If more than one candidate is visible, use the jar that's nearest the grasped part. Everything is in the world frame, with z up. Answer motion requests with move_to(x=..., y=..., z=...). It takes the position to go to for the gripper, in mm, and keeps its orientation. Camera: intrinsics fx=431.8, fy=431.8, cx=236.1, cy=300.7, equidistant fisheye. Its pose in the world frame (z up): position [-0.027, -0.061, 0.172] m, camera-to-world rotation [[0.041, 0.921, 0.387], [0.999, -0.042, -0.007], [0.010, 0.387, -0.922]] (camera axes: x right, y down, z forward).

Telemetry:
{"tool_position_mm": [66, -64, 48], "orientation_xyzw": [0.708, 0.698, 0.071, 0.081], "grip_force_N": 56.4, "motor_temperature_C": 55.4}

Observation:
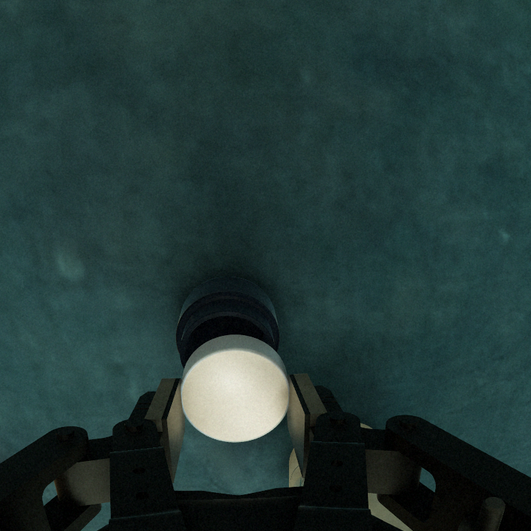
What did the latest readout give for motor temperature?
55.4 C

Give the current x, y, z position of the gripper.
[66, -64, 48]

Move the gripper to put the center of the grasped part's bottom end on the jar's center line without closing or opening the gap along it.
move_to(x=55, y=-66, z=48)

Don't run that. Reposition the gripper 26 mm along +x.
move_to(x=92, y=-64, z=48)
